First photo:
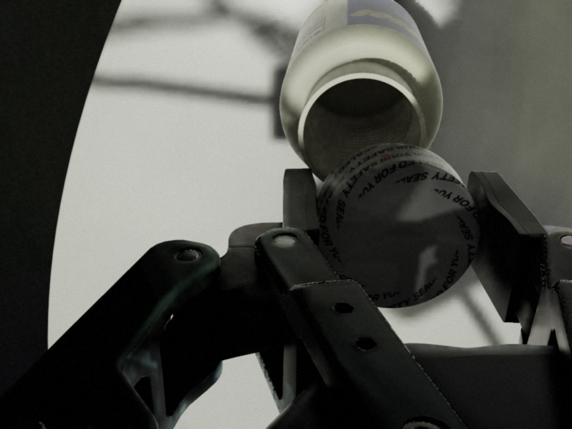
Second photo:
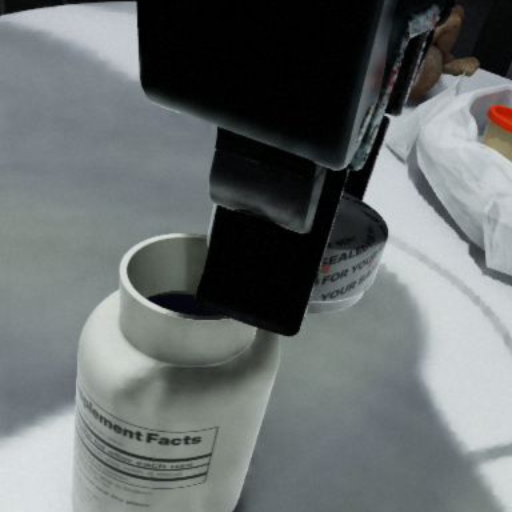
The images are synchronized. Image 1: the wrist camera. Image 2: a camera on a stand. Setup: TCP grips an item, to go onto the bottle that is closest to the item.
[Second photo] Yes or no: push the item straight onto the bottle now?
No. Tilt the item's back end 6° towards the camera, pivoting on its leading end. Move the item 20 mm left and 3 mm towards the camera. Then slide it straight on.
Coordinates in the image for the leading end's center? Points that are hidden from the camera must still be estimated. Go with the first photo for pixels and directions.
[386, 209]
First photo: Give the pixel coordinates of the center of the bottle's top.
[361, 136]
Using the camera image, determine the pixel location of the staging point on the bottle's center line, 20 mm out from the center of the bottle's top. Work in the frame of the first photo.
[362, 167]
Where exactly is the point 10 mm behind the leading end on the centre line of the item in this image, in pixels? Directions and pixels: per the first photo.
[393, 225]
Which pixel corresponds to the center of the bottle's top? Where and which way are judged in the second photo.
[199, 272]
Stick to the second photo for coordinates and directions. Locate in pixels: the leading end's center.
[290, 271]
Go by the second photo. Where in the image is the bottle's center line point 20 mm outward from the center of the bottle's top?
[213, 198]
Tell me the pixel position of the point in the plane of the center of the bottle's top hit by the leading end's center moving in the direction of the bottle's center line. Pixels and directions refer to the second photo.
[287, 282]
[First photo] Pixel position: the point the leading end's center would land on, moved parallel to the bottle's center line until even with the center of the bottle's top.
[386, 203]
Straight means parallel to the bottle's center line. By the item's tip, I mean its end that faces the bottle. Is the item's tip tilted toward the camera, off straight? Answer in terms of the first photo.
No.
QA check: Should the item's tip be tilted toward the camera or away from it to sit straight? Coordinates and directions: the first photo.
The tip should be tilted 2° toward the camera.
